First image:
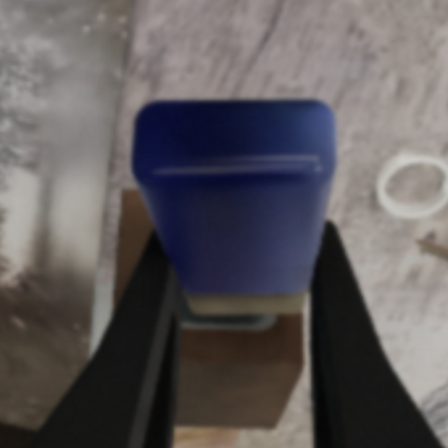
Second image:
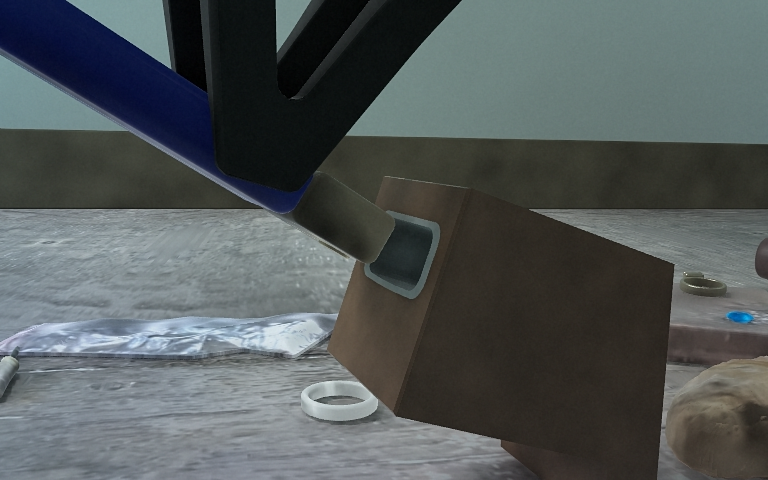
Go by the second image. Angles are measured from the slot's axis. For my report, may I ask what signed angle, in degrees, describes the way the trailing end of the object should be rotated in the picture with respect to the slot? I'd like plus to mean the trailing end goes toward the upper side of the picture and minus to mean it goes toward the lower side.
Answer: -12°

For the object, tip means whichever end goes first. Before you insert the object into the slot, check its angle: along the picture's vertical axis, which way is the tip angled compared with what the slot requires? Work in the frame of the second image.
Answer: Down

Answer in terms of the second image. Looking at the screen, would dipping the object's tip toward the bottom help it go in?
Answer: No

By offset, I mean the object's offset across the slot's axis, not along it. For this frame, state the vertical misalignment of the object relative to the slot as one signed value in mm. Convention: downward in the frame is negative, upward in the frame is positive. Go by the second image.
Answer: +1 mm

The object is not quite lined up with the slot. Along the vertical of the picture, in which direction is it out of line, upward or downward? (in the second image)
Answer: Upward

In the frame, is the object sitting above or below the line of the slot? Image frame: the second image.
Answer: Above

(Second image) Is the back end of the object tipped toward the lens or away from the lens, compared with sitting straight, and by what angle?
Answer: Toward the lens, 6°

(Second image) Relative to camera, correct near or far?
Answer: Near
